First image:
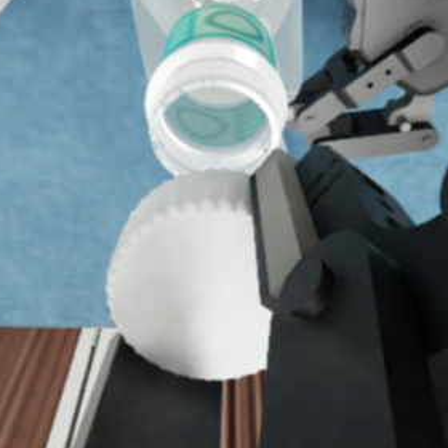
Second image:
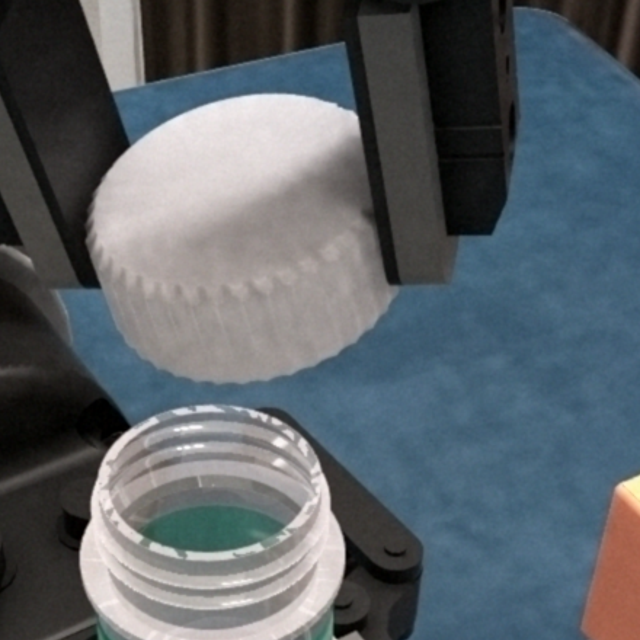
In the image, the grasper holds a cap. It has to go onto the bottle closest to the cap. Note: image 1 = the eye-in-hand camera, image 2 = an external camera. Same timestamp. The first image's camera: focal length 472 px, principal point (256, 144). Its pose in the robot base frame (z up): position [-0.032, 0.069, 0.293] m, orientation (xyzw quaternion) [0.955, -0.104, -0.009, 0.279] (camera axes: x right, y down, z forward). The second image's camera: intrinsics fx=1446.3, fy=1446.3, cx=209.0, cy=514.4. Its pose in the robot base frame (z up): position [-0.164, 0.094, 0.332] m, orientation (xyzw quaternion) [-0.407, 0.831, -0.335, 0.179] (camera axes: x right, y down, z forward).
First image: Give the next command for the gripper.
Swing the cap's back end 13 deg farther from the camera, pivoting on its leading end. Shift the cap 1.8 mm left and 7.8 mm closer to the camera. Then slide it straight on.
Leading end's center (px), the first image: (217, 254)
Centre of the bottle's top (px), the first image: (215, 138)
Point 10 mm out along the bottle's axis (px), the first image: (213, 162)
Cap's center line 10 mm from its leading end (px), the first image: (215, 286)
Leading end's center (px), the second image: (258, 274)
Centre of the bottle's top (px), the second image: (209, 478)
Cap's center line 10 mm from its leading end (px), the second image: (240, 211)
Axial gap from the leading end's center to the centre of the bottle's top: 30.0 mm
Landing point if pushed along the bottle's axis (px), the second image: (258, 455)
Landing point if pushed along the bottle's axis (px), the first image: (221, 165)
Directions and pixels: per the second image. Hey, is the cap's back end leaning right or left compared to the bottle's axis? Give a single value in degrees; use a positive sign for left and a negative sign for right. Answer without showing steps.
12
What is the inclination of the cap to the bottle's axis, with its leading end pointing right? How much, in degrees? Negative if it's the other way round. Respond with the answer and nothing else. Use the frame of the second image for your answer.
12
